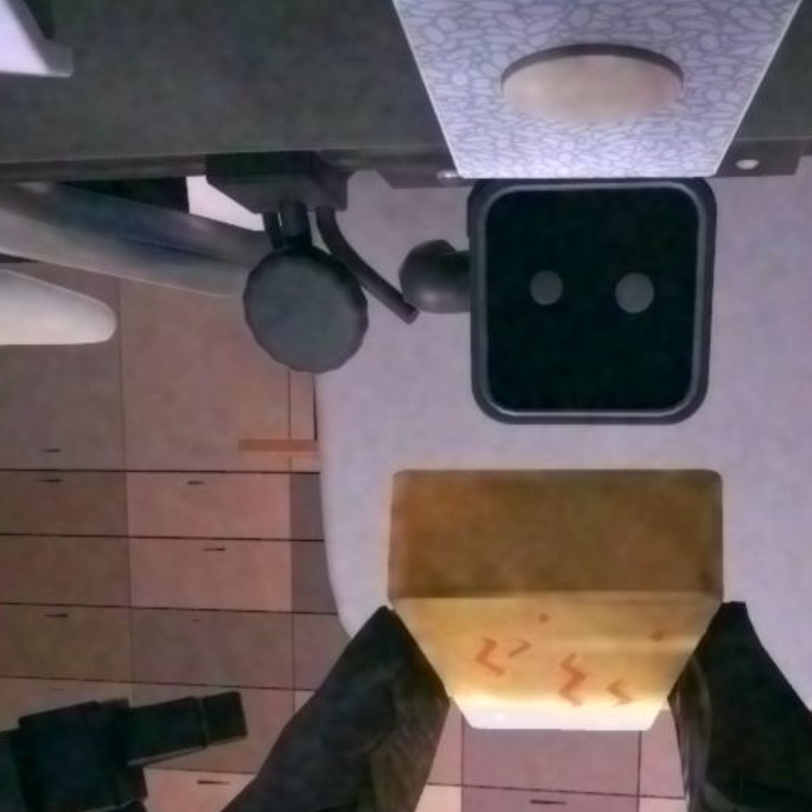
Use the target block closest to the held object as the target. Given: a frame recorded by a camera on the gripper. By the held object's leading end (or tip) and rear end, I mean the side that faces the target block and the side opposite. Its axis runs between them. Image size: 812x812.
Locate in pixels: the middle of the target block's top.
[592, 93]
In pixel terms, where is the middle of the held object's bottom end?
[558, 589]
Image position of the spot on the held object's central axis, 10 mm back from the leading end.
[556, 679]
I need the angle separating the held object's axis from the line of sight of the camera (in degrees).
75
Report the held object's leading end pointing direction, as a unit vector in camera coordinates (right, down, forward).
[0.02, -0.98, 0.19]
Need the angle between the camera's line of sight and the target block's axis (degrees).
71
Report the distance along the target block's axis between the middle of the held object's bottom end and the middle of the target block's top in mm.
51.9 mm
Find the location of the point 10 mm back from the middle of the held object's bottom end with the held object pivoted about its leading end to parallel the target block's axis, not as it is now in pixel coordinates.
[556, 679]
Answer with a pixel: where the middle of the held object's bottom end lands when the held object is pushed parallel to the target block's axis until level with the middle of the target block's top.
[568, 81]
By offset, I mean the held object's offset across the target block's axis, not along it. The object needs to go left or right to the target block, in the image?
Right
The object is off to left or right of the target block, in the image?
Left
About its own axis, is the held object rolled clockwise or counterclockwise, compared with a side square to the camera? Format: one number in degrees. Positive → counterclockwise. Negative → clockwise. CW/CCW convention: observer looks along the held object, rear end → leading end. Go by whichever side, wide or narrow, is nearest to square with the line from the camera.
1
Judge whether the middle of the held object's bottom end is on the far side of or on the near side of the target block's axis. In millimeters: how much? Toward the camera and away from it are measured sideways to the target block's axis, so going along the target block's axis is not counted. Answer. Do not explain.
3.3 mm to the near side
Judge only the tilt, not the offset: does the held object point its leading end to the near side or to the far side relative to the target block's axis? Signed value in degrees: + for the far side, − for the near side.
20
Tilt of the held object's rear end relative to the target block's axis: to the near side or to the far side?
Near side
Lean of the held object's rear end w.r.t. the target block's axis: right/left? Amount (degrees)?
1 degree right
